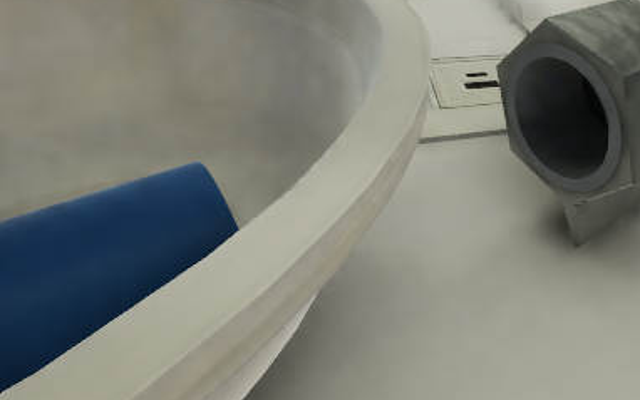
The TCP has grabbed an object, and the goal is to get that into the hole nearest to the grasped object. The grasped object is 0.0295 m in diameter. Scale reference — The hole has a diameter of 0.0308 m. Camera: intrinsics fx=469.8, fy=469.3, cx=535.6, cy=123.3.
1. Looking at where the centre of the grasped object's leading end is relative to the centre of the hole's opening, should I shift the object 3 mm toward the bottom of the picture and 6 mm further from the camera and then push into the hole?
Not yet. That move goes the wrong way. Shift the object 3 mm toward the bottom of the picture and 6 mm nearer to the camera. Then push it straight in.
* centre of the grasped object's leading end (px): [235, 244]
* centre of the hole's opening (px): [557, 119]
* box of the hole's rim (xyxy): [514, 57, 608, 178]
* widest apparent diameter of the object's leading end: 184 px
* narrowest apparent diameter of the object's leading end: 17 px
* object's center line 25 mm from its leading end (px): [17, 336]
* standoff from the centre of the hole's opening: 68 mm
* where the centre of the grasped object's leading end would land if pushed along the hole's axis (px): [537, 116]
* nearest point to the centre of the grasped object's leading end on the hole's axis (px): [246, 259]
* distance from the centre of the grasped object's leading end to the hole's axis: 7 mm
